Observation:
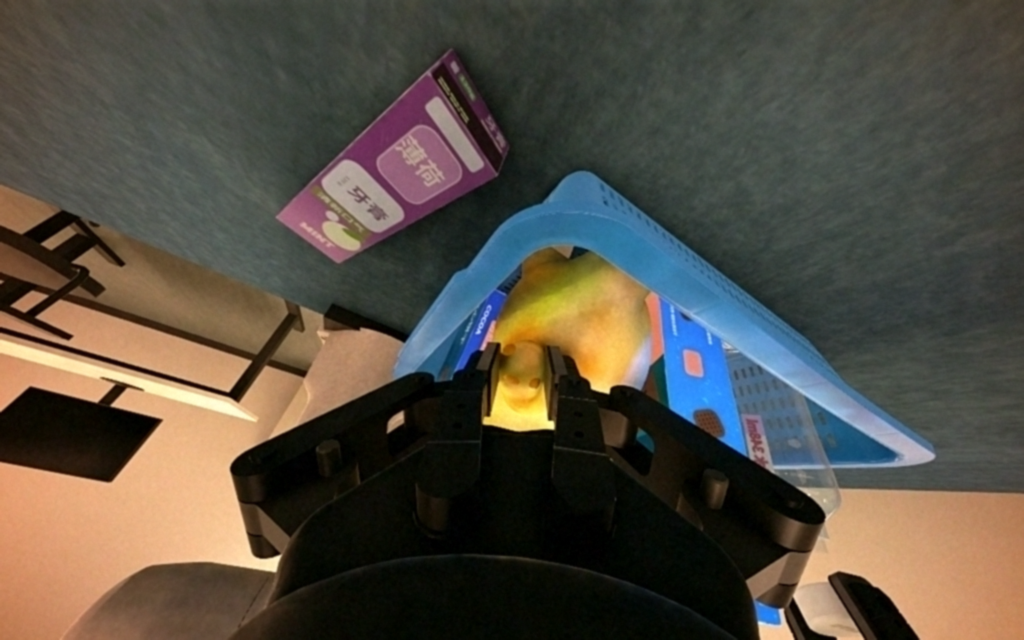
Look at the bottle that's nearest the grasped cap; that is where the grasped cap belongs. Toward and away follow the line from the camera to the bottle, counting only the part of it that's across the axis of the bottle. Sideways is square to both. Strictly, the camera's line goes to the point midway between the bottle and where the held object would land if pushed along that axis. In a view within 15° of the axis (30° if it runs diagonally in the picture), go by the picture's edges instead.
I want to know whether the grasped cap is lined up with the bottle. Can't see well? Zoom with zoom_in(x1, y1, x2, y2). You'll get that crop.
zoom_in(740, 500, 880, 640)
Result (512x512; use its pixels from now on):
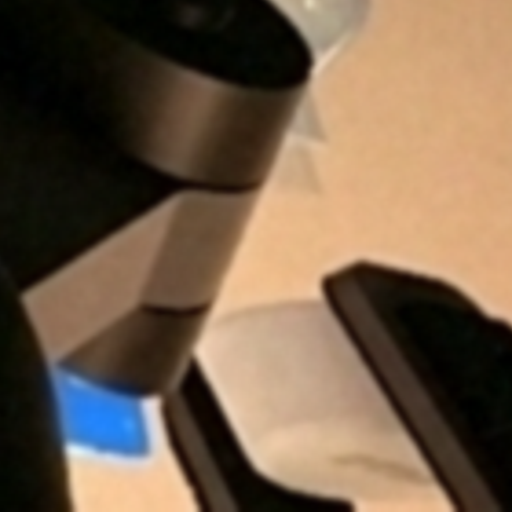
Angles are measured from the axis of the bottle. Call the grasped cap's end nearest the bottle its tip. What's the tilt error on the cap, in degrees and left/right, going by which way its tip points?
17° left
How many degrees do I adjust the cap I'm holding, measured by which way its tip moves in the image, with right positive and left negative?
17°
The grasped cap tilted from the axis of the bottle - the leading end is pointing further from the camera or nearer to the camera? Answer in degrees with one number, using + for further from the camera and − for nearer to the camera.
17
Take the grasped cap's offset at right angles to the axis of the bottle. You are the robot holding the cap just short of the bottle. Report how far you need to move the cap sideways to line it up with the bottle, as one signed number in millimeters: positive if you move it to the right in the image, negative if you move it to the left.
-7.5 mm
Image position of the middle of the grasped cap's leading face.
(312,336)
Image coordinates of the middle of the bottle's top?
(214,177)
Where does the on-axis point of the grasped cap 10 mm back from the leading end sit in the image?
(358,415)
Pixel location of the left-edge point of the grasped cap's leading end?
(189,342)
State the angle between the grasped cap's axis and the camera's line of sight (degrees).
74°
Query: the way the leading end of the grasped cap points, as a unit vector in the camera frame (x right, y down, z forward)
[0.12, -0.53, 0.84]
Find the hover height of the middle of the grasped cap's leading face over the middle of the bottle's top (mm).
20.4 mm
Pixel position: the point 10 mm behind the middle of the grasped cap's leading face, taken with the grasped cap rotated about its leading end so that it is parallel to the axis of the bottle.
(334,414)
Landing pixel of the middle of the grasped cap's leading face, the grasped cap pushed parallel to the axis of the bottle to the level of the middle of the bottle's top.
(270,191)
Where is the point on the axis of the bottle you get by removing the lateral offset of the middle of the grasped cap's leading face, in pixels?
(252,322)
